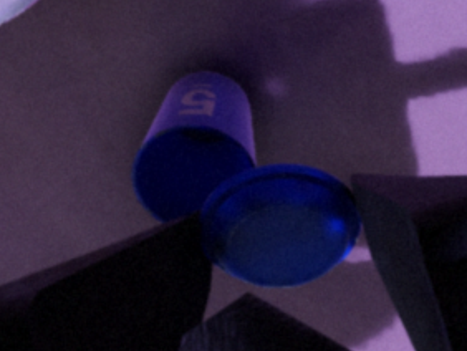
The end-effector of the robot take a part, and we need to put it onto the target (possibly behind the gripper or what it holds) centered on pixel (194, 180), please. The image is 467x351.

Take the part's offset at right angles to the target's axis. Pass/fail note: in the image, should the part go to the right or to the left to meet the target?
To the left

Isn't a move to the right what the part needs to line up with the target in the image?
No

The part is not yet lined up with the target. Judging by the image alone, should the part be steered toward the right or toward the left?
Toward the left

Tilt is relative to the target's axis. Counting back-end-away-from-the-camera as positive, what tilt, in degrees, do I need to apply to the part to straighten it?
-8 degrees

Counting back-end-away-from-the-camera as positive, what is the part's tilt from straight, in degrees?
8 degrees

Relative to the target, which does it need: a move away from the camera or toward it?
toward

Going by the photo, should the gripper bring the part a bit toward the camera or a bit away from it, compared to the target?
A bit toward the camera, 5 mm.

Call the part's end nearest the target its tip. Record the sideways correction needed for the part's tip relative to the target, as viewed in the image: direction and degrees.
Right, 6°
